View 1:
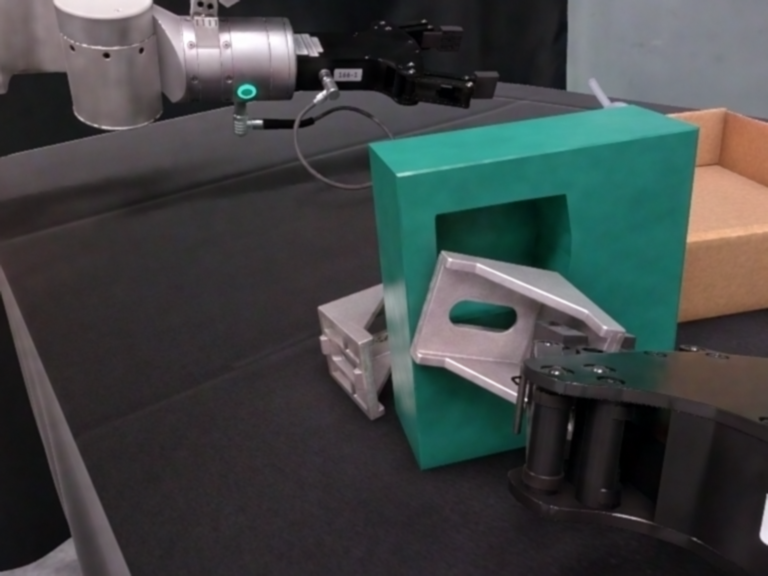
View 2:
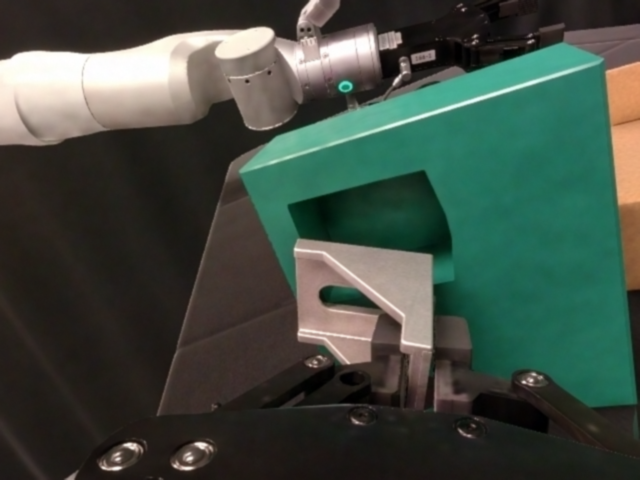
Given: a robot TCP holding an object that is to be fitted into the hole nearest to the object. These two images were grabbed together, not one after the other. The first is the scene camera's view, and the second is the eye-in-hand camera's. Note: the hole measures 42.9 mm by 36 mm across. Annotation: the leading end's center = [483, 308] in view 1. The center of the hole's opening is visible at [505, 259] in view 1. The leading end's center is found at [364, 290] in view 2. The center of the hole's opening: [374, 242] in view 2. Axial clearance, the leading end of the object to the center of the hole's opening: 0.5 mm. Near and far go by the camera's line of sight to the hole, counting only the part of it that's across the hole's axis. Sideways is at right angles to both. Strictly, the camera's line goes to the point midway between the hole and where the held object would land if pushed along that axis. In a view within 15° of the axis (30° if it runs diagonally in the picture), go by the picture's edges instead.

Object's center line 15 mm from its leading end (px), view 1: [501, 331]
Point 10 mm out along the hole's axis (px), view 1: [518, 272]
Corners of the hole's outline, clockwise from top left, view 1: [434, 214], [573, 191], [569, 298], [440, 324]
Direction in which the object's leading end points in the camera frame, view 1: [-0.22, -0.42, 0.88]
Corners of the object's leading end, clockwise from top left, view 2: [307, 272], [424, 286], [422, 307], [308, 293]
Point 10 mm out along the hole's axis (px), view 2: [370, 259]
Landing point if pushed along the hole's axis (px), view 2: [364, 289]
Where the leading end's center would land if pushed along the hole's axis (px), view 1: [482, 308]

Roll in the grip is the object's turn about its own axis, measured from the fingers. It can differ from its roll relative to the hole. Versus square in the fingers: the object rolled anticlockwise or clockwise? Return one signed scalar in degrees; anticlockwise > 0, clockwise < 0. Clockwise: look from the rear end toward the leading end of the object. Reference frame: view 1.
-5.3

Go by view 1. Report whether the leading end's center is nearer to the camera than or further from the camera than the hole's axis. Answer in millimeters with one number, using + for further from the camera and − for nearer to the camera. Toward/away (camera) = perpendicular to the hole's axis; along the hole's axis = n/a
8

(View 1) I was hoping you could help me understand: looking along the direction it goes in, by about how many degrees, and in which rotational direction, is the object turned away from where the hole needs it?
19.9° clockwise

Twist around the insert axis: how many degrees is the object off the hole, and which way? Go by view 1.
19.9°, clockwise

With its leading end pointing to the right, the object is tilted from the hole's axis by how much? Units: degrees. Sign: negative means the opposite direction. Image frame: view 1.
0.5

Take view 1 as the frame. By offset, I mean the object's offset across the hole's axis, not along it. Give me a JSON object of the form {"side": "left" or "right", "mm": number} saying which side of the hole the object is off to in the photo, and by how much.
{"side": "left", "mm": 15}

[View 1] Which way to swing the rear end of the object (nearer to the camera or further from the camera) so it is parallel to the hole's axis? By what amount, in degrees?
0.0 deg

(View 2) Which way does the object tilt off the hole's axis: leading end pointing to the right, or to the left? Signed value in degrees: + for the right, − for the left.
0.2
